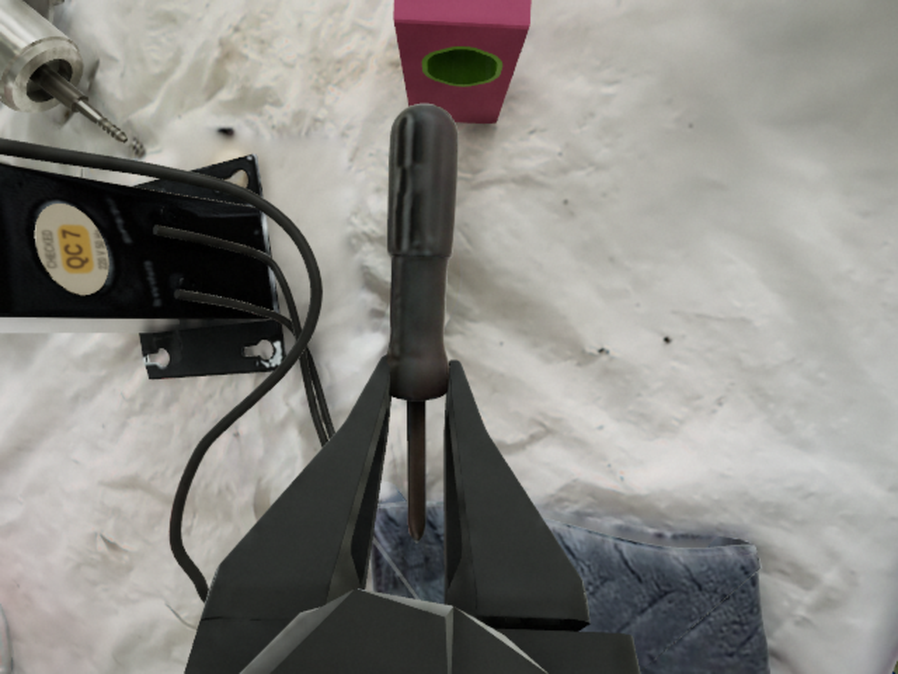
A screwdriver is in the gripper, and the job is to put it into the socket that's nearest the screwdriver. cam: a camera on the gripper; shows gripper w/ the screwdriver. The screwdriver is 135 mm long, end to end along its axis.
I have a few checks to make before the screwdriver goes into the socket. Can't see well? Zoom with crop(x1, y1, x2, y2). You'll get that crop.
crop(150, 0, 670, 520)
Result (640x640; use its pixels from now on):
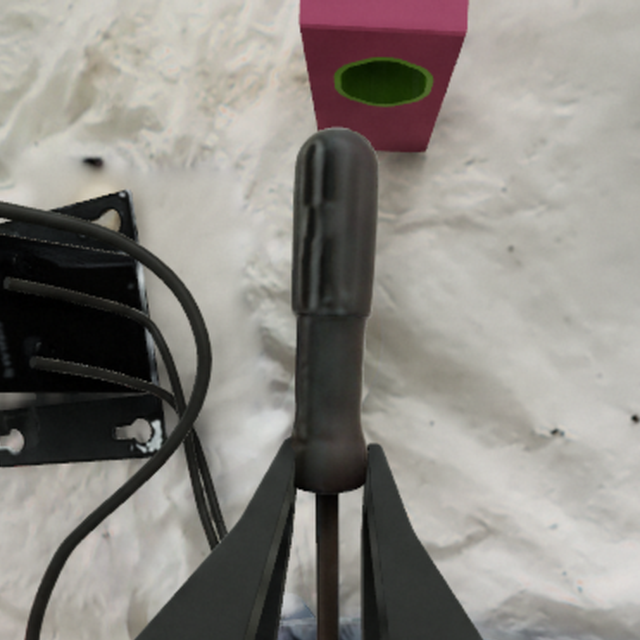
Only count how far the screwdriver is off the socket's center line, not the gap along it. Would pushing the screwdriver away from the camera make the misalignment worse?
No
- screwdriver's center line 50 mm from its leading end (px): (333, 349)
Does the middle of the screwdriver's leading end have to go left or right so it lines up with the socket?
right
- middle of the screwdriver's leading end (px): (338, 133)
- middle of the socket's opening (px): (383, 84)
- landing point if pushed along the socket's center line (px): (340, 54)
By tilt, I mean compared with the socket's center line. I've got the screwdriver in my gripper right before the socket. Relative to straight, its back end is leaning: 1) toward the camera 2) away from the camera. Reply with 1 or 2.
2
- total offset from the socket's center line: 16.5 mm
